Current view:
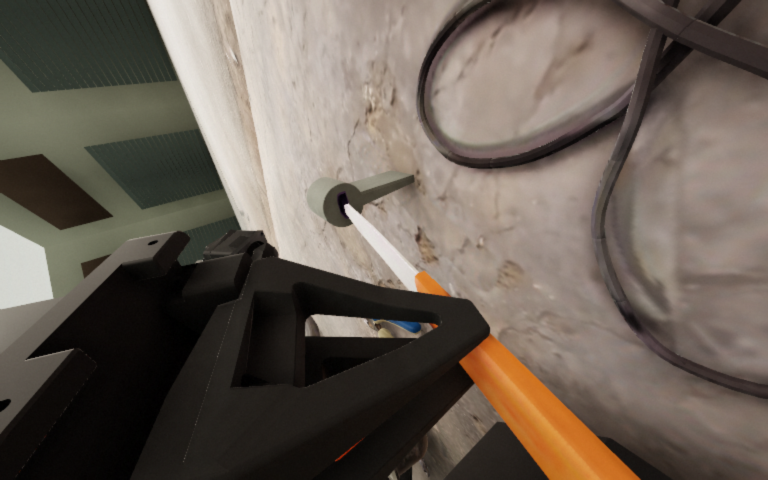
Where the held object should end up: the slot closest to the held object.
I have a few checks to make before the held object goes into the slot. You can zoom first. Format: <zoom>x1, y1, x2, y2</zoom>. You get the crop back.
<zoom>280, 150, 380, 250</zoom>
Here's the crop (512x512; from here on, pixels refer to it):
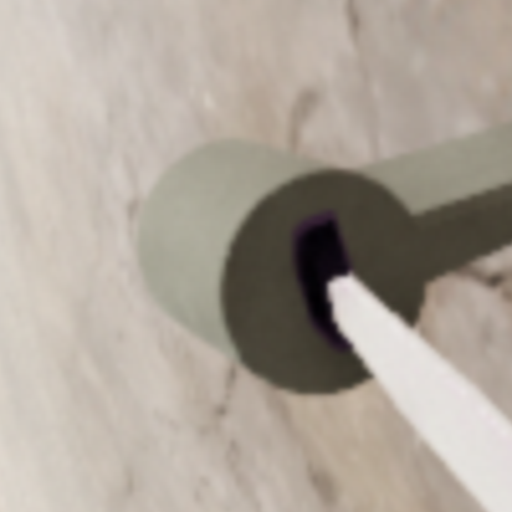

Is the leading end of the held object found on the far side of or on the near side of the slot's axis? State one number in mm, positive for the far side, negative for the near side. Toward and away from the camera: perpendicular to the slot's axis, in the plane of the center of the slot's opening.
-4.7

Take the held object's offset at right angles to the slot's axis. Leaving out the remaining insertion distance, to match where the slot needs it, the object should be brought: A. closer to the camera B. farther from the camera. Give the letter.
B

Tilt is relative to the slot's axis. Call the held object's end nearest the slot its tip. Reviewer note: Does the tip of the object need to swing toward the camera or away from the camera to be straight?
The tip needs to swing 3° toward the camera.

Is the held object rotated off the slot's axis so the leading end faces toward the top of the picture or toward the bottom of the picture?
Up

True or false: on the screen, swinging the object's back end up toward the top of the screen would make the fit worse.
False

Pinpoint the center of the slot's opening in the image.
(329, 285)

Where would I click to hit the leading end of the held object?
(336, 301)

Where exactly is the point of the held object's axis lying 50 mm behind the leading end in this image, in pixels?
(472, 453)

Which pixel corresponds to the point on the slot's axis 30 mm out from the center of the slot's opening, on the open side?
(424, 330)

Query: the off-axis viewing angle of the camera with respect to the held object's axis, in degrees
28 degrees

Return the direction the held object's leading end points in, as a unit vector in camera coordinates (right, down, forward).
[-0.43, -0.45, 0.78]

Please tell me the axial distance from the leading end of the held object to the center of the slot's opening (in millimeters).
12.6 mm

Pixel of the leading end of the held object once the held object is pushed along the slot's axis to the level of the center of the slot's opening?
(300, 283)

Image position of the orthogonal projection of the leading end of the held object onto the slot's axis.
(366, 303)
